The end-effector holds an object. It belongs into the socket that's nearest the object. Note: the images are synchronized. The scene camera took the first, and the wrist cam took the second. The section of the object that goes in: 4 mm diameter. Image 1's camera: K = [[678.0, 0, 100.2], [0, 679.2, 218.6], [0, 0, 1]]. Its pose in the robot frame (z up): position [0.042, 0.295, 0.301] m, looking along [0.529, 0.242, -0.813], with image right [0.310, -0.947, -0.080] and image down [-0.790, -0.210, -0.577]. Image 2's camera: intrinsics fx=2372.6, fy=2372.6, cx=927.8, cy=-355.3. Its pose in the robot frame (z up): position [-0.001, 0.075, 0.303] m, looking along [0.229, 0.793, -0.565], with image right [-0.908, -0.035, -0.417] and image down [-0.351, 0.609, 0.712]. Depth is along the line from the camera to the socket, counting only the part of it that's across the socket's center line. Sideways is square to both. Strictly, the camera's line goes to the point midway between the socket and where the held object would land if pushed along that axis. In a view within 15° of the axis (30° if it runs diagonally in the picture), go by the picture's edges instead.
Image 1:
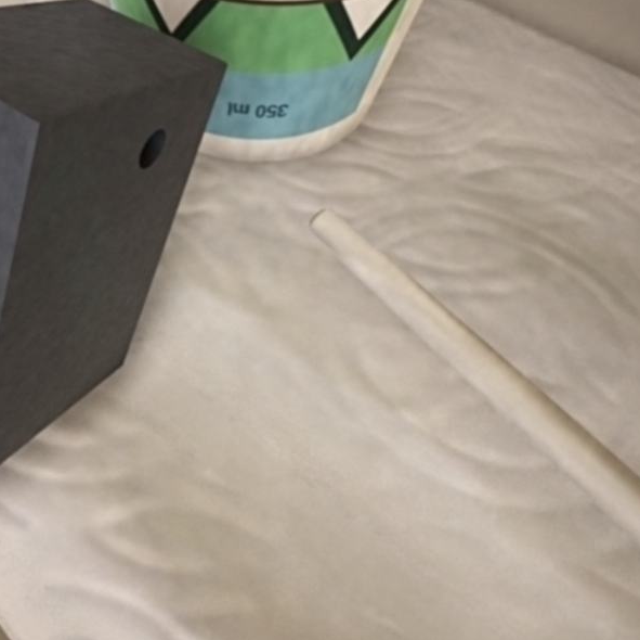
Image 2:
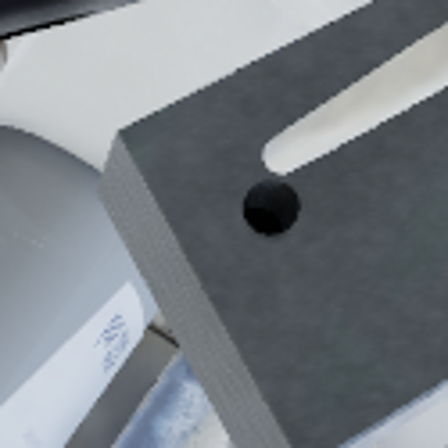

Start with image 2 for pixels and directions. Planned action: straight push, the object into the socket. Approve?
No. Tilt the object's rear end 13° left and 6° toward the camera, pivoting on its leading end. Shift the object 0.2 cm right and 0.2 cm away from the camera. Then push it straight in.
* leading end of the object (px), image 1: (316, 216)
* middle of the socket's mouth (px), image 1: (152, 149)
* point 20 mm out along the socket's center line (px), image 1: (286, 223)
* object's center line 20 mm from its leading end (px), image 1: (458, 345)
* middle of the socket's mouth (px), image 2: (271, 207)
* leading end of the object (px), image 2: (278, 157)
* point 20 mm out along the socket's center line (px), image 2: (300, 158)
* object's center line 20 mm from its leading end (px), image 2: (363, 105)
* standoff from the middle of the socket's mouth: 2.3 cm
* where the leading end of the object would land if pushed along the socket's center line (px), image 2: (247, 213)
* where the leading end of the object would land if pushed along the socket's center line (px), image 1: (160, 131)
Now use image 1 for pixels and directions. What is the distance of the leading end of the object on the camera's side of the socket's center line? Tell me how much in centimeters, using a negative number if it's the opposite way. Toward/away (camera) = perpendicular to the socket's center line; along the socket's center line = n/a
0.0
